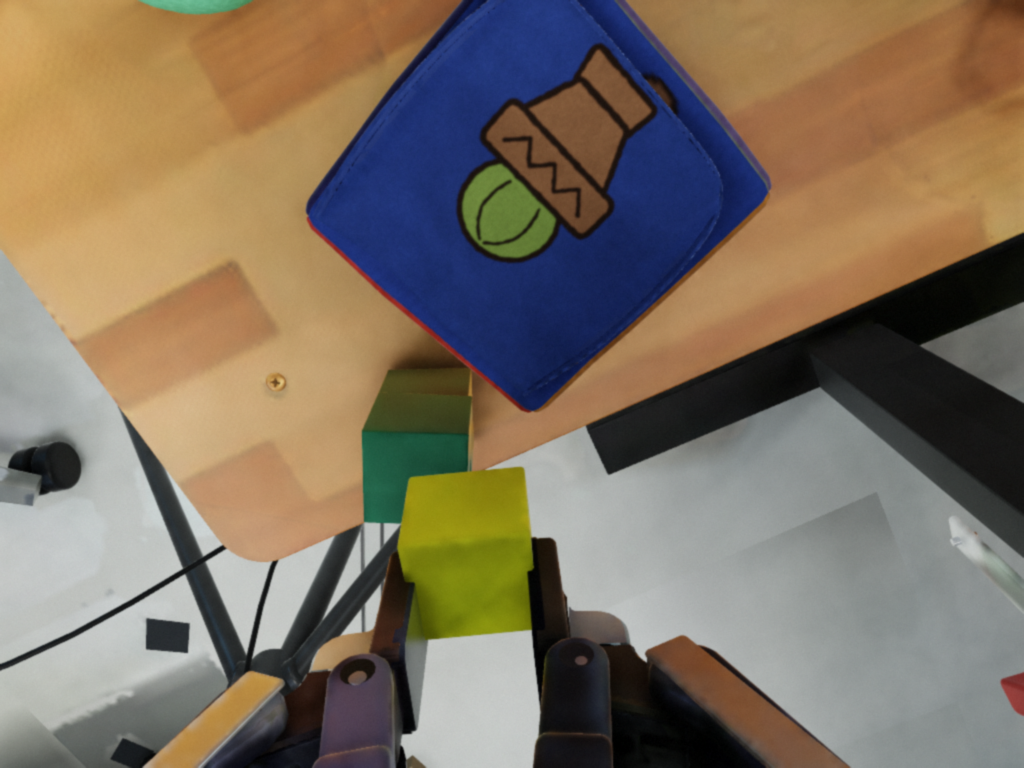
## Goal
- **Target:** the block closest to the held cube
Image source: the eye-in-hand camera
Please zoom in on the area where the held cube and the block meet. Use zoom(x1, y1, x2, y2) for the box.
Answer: zoom(310, 290, 660, 640)
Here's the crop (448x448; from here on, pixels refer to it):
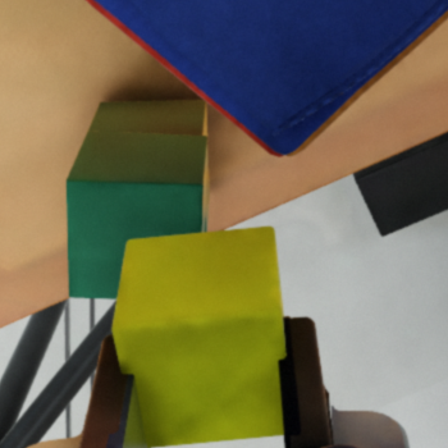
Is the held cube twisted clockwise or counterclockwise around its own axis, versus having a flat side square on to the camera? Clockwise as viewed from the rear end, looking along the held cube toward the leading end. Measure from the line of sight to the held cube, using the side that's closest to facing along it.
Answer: Counterclockwise
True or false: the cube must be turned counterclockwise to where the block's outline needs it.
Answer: False
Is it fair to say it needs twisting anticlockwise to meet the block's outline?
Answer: No
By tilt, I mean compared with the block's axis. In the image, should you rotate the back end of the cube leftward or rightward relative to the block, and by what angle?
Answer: Leftward, 2.3°
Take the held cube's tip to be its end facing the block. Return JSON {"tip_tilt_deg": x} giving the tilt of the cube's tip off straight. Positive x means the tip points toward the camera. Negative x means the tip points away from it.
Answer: {"tip_tilt_deg": 6.3}
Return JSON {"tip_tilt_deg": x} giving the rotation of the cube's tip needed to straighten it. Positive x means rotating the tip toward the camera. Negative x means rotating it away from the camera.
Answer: {"tip_tilt_deg": -6.3}
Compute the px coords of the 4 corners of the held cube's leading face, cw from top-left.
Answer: (125, 237), (275, 223), (286, 338), (147, 351)
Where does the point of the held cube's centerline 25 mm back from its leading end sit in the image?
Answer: (207, 377)
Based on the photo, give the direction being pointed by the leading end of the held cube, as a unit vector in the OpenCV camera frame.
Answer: [-0.04, -0.46, 0.89]
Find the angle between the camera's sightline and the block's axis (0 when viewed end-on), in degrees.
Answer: 29.2 deg
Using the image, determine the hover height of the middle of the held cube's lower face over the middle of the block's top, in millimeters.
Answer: 17 mm
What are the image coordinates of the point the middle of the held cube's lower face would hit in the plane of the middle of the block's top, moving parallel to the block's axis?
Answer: (211, 248)
